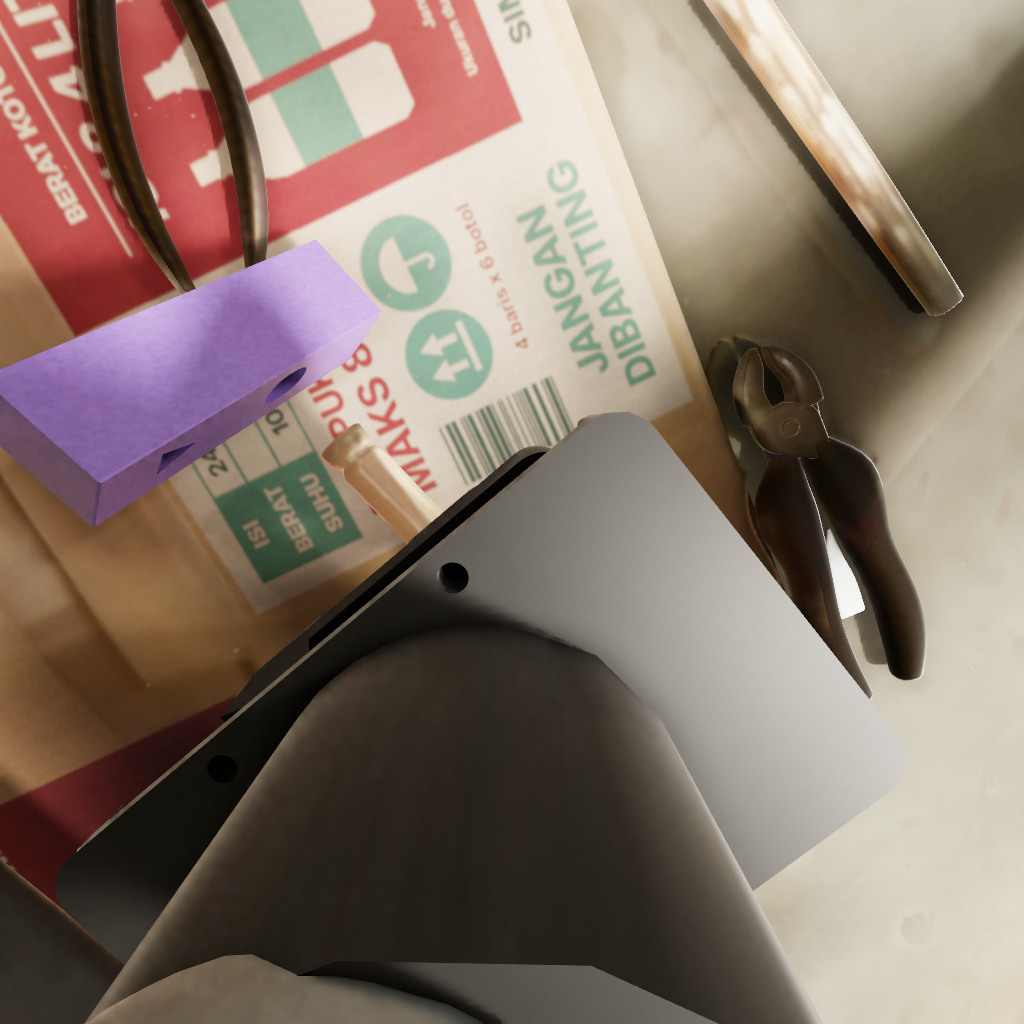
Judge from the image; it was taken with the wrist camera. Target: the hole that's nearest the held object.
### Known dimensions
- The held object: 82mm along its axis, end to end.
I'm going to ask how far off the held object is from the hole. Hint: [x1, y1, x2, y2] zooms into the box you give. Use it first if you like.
[220, 330, 480, 590]
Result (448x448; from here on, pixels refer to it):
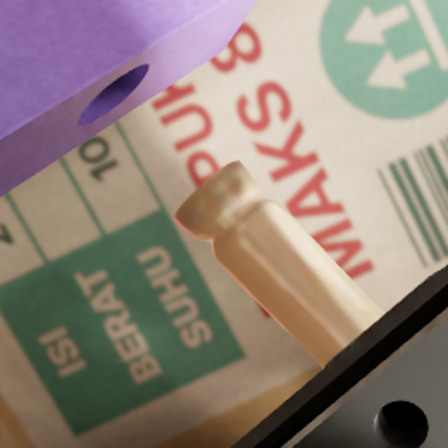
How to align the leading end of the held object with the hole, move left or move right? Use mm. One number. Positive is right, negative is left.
0
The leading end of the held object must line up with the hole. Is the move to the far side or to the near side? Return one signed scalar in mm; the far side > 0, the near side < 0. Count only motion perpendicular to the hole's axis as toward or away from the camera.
3
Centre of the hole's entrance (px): (114, 95)
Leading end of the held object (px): (204, 187)
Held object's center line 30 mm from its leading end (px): (327, 313)
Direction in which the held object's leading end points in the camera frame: [-0.67, -0.72, -0.20]
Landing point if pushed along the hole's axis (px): (110, 92)
